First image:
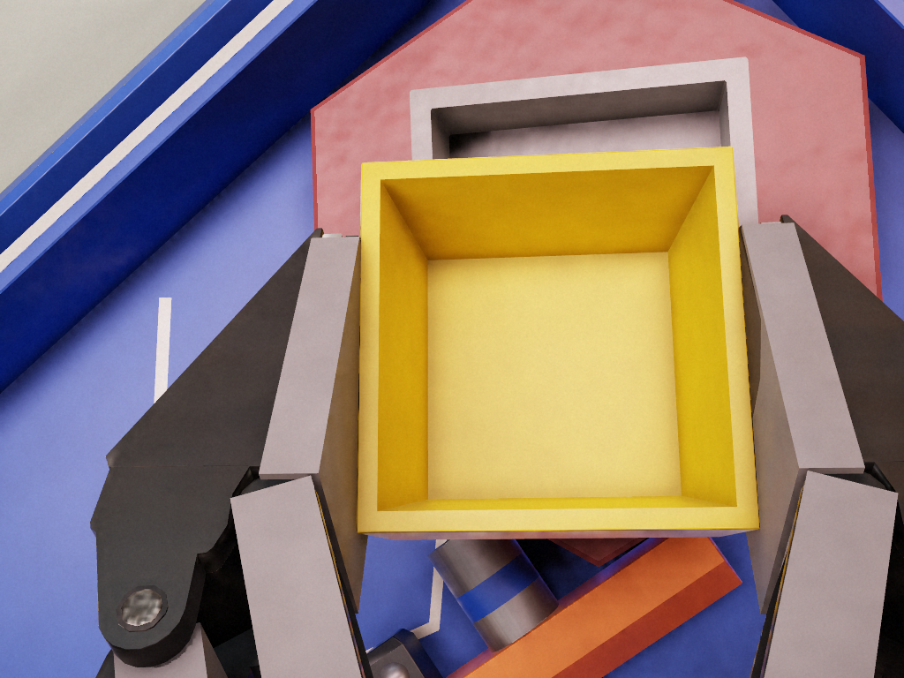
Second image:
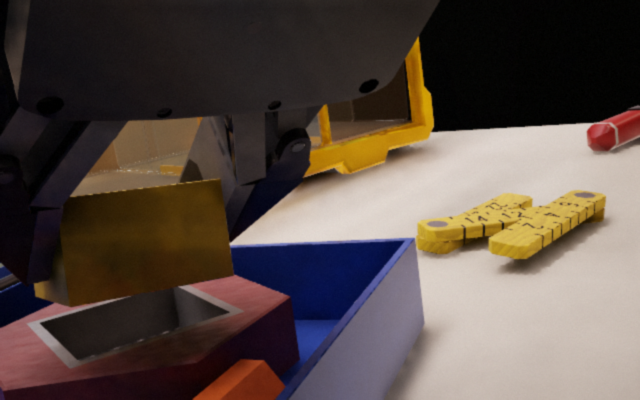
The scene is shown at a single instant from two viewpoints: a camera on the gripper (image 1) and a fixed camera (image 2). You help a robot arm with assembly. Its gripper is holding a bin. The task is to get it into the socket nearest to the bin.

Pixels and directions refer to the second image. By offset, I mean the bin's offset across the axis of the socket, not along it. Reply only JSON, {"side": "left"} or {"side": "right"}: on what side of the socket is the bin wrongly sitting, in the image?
{"side": "right"}

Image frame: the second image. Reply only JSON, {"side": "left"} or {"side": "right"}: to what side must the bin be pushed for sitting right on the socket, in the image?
{"side": "left"}

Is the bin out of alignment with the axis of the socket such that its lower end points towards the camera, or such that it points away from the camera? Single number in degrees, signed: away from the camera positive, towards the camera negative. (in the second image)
-9.6

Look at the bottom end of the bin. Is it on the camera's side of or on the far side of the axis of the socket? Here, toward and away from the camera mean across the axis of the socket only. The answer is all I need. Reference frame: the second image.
camera's side

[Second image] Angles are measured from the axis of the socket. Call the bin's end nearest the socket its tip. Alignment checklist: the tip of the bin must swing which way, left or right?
right

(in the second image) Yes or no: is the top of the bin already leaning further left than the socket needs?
no

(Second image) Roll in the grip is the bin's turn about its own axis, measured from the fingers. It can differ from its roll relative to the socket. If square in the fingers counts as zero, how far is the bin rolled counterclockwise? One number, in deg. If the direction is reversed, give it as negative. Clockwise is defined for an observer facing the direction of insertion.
+0.3

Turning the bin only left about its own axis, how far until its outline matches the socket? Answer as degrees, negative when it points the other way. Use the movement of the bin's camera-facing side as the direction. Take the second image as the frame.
-0.7

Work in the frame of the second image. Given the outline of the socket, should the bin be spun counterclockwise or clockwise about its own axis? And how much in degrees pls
counterclockwise, 0.7 degrees
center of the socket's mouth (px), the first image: (582, 240)
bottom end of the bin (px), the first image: (549, 377)
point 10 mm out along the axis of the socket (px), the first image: (578, 229)
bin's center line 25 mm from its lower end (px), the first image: (549, 340)
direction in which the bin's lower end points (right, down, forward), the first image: [0.10, 0.22, 0.97]
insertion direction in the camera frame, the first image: [0.18, 0.07, 0.98]
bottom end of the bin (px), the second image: (131, 287)
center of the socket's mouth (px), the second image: (131, 317)
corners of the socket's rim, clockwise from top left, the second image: (39, 322), (172, 284), (230, 312), (78, 361)
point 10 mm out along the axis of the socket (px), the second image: (126, 288)
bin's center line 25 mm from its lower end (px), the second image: (119, 202)
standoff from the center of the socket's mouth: 16.4 mm
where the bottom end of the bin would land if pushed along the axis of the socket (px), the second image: (141, 339)
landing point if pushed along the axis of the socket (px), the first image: (558, 380)
